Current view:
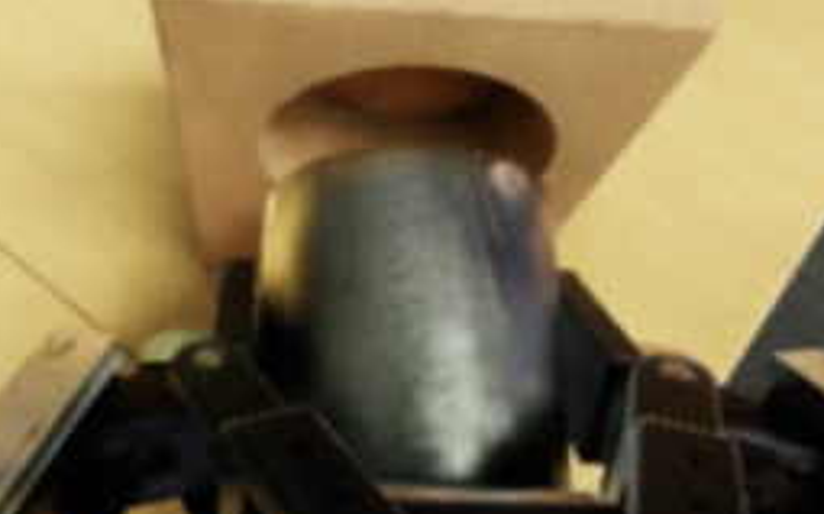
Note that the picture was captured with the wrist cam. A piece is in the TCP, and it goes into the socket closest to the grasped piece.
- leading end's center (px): [405, 199]
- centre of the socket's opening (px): [403, 156]
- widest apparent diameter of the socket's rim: 297 px
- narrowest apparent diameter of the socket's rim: 156 px
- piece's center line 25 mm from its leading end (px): [404, 318]
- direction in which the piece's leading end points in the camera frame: [0.05, -0.97, 0.24]
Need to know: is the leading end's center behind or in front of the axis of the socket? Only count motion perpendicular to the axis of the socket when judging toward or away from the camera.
behind
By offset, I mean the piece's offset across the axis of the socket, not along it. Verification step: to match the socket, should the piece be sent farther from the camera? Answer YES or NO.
NO
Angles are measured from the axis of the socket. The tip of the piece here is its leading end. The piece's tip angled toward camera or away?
toward
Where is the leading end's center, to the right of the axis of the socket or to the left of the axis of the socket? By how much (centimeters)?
0.1 cm right
